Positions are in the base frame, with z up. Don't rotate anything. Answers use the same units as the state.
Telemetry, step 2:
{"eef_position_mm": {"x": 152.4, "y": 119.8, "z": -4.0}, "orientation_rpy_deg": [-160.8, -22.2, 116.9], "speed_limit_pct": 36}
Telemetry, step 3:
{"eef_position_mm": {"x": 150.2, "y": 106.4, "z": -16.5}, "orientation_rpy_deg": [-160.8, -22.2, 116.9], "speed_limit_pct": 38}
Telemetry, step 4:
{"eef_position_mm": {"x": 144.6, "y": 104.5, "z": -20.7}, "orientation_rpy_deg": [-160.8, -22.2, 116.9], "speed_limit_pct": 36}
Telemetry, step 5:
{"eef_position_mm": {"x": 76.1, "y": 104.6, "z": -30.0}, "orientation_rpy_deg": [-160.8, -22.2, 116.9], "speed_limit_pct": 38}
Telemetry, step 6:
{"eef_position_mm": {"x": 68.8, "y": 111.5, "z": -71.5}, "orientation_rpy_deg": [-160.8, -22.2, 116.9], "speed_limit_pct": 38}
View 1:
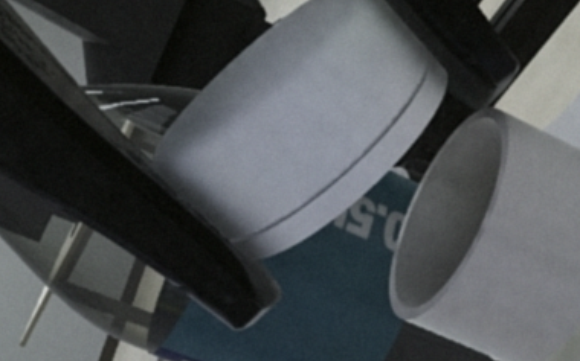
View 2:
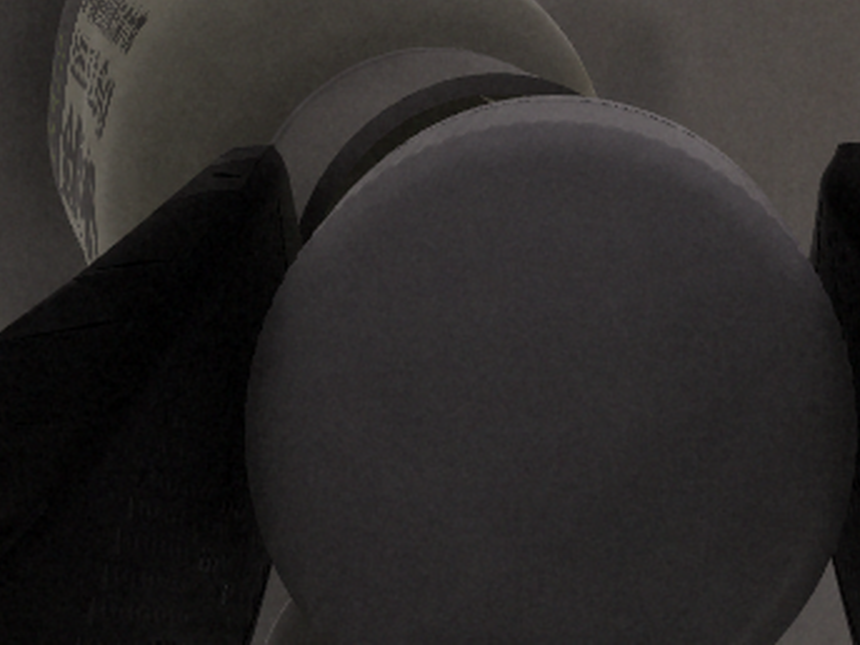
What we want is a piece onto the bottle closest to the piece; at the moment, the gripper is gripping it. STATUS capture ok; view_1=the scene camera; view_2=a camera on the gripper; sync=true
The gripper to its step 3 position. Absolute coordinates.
{"x": 150.2, "y": 106.4, "z": -16.5}
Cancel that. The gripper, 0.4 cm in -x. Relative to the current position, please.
{"x": -4.0, "y": 0.0, "z": 0.0}
